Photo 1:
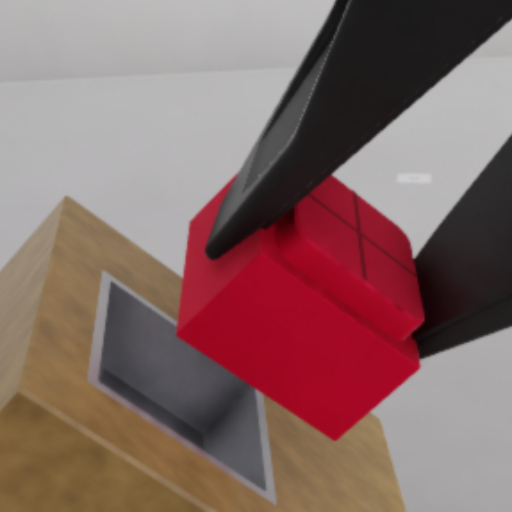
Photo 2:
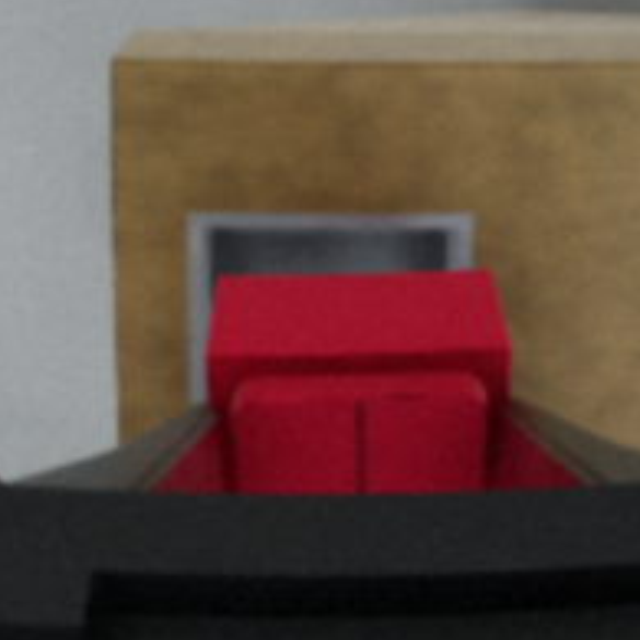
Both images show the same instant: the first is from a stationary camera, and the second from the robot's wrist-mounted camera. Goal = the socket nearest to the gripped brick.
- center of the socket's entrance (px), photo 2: (329,346)

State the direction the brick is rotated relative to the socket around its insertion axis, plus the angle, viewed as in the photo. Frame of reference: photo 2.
counterclockwise, 2°

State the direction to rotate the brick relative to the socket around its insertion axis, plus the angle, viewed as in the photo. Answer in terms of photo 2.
clockwise, 2°
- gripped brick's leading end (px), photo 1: (259,327)
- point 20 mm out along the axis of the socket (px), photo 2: (330,404)
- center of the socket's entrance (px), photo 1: (184,380)
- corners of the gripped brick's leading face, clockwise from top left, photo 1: (189,221), (327,319), (335,442), (174,336)
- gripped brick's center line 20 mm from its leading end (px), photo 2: (361,480)
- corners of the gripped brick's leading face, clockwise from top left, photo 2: (216,275), (491,268), (486,488), (231,495)
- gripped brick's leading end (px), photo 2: (356,388)
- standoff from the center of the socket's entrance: 15.1 mm
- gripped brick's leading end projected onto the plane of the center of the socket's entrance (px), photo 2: (353,345)
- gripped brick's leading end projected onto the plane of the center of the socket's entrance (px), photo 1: (199,390)

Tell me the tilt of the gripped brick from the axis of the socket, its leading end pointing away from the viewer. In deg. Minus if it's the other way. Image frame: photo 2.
-9
